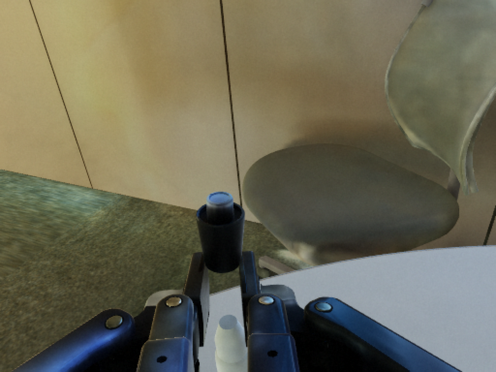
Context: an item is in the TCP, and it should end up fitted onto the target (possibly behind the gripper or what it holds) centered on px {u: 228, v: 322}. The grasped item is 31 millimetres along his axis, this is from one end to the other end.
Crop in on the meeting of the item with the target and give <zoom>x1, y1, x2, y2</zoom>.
<zoom>150, 180, 330, 360</zoom>
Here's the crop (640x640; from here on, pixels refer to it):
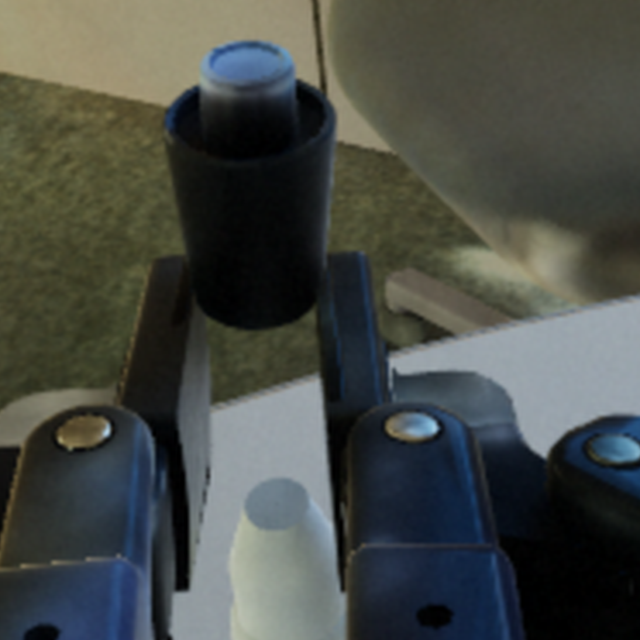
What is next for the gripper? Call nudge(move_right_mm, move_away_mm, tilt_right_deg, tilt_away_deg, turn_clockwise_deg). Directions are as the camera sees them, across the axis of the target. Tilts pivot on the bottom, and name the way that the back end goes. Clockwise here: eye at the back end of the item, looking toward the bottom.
nudge(-1.7, -7.1, -4, -2, 0)
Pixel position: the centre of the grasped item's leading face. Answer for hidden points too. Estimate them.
[258, 287]
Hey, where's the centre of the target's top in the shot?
[276, 503]
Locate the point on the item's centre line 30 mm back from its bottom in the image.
[246, 65]
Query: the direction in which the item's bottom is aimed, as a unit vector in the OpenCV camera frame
[0.01, 0.88, 0.47]
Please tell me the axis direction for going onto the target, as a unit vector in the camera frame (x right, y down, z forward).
[0.08, 0.86, 0.51]
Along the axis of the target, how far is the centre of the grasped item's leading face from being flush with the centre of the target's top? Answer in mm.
29 mm
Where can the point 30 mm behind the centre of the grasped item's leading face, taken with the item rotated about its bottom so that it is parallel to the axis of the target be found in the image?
[226, 72]
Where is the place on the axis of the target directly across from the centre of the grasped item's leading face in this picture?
[250, 332]
